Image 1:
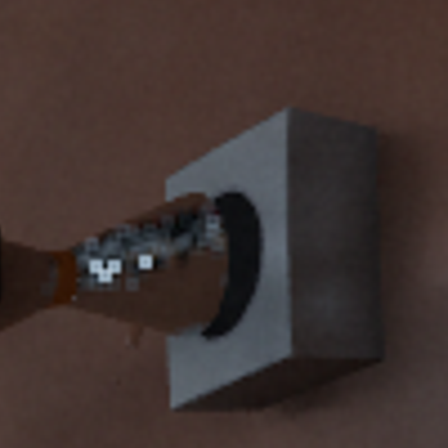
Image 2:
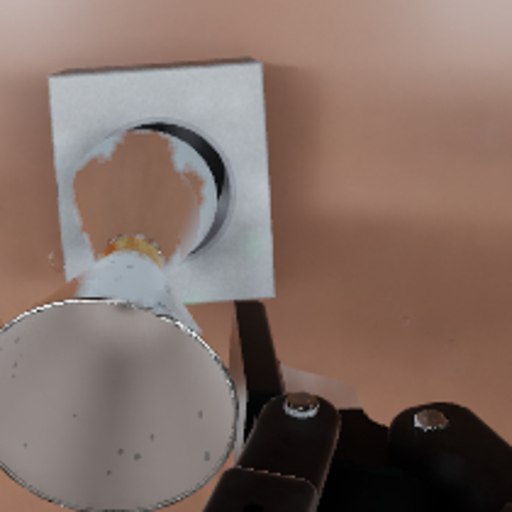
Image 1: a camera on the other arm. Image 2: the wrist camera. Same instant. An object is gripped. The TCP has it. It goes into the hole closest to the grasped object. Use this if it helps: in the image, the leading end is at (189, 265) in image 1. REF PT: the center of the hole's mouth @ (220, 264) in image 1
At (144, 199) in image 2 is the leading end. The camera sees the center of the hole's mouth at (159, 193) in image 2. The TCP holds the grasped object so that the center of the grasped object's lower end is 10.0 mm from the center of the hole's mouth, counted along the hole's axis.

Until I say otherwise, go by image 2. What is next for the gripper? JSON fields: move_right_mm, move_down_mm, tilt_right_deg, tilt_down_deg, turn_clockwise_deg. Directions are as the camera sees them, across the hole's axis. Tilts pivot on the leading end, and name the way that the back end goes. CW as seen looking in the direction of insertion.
{"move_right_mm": 4.3, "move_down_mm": 0.1, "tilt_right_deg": 1, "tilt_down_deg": -7, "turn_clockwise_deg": 0}
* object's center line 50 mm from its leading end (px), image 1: (65, 277)
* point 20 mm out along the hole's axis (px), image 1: (173, 260)
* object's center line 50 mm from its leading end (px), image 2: (131, 266)
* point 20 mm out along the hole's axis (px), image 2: (157, 207)
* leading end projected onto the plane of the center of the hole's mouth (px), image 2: (145, 193)
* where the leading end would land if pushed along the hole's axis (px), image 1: (212, 267)
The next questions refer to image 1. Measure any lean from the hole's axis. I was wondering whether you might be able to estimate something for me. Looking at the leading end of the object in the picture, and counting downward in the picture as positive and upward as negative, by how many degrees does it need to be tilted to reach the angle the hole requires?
+7°
